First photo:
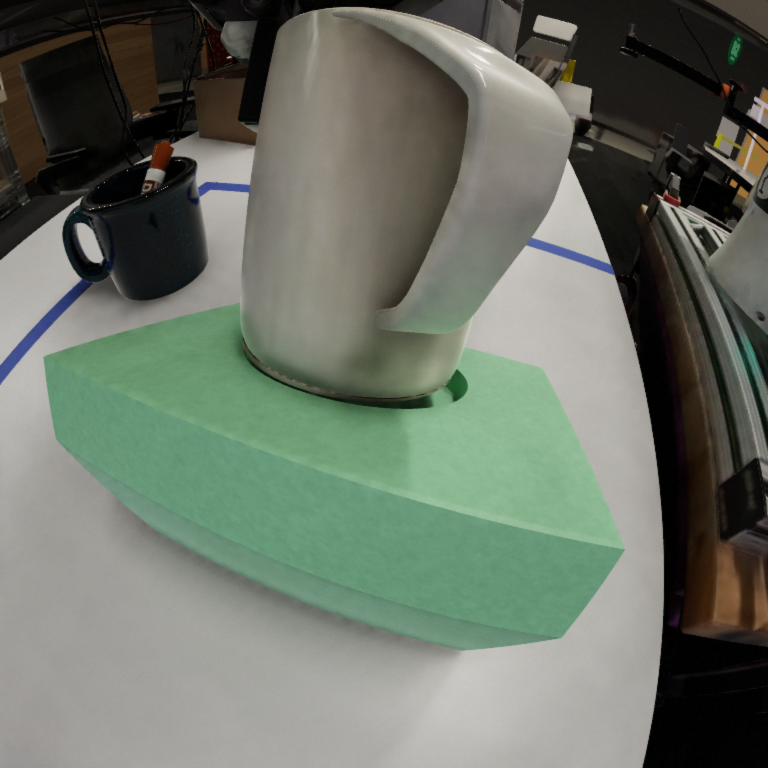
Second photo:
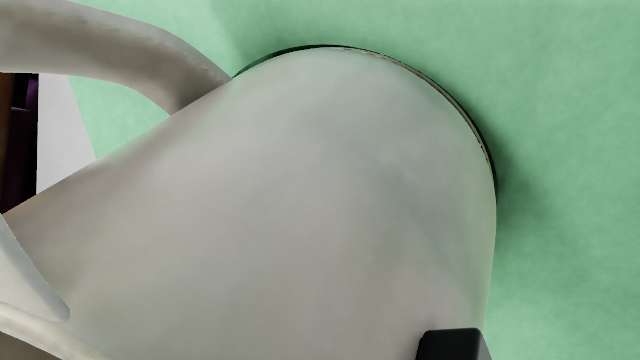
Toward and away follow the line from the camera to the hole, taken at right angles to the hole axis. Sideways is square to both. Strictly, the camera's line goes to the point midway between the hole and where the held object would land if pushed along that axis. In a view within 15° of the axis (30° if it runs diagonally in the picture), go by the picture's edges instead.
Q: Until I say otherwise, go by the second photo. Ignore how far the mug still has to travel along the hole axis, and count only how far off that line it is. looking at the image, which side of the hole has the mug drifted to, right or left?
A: right
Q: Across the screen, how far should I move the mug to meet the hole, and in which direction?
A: 1 mm to the left
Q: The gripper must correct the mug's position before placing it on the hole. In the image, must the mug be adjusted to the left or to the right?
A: To the left
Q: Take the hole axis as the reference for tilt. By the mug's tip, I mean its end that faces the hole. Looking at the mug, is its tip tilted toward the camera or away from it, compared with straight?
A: away
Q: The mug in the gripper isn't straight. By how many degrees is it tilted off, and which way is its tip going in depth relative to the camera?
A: 5°, tip away from the camera
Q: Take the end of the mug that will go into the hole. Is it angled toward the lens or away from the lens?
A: Away from the lens
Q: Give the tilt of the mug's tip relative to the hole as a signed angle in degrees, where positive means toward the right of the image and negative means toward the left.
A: +4°
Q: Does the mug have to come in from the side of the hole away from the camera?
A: No
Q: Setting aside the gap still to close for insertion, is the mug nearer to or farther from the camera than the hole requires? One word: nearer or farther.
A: nearer
